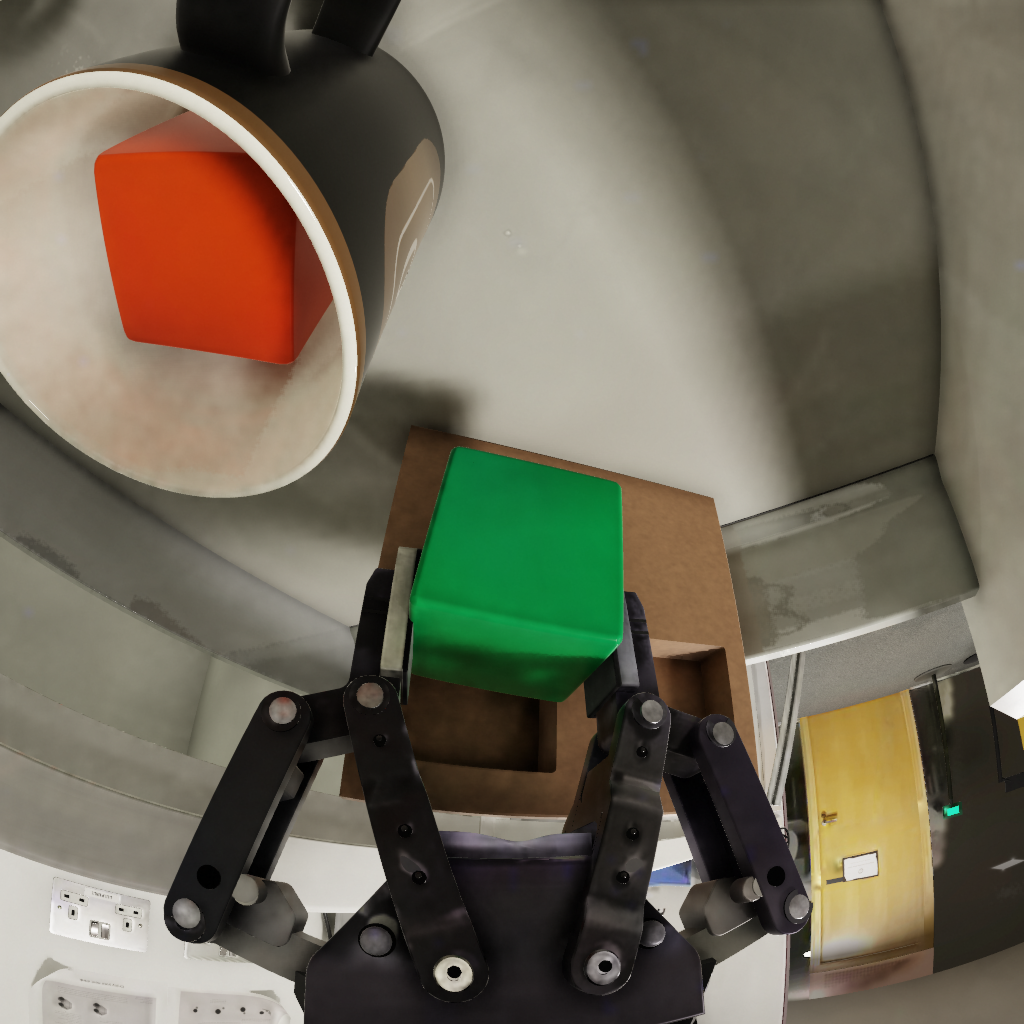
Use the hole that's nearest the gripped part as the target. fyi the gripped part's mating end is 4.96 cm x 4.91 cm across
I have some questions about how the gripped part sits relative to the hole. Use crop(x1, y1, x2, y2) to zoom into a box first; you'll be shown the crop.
crop(250, 340, 690, 780)
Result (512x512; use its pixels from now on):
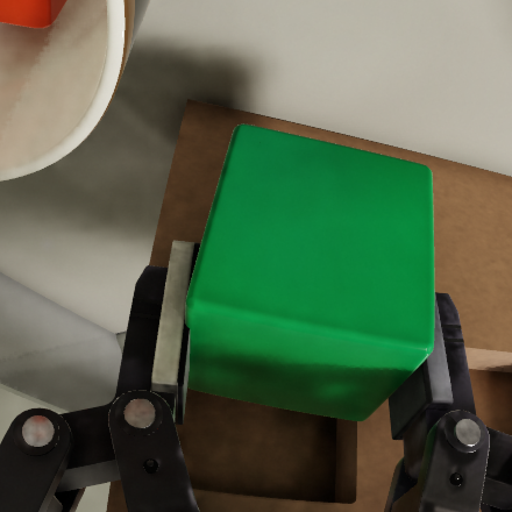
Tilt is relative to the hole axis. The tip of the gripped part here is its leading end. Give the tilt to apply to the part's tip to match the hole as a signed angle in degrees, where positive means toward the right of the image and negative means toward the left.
-6°
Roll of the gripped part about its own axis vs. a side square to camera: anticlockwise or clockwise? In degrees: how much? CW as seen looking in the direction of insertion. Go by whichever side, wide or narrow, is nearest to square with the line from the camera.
10° anticlockwise
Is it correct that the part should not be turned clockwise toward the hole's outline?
Yes
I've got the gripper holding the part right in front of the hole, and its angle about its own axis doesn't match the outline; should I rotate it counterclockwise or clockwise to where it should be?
Rotate it 5° counterclockwise.
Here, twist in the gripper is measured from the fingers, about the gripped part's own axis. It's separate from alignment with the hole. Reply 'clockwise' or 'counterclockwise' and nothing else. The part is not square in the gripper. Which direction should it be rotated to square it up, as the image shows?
counterclockwise
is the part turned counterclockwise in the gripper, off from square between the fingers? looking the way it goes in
no
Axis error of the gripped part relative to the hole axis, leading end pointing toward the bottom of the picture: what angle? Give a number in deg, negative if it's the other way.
2
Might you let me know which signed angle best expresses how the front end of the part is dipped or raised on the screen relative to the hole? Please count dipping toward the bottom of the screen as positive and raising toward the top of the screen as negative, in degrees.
+2°
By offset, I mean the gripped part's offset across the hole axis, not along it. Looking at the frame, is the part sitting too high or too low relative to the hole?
Too high
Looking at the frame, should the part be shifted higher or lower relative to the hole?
Lower
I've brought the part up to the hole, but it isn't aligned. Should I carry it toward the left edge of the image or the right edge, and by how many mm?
The left edge, 3.6 mm
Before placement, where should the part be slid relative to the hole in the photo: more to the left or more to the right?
It should be slid more to the left.
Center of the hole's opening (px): (270, 405)
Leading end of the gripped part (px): (287, 326)
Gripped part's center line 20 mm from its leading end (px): (300, 292)
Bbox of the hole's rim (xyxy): [165, 305, 358, 504]
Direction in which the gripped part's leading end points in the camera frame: [-0.18, 0.60, 0.78]
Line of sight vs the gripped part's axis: 27°
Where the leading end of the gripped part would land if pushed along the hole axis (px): (284, 331)
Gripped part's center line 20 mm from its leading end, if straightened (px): (308, 296)
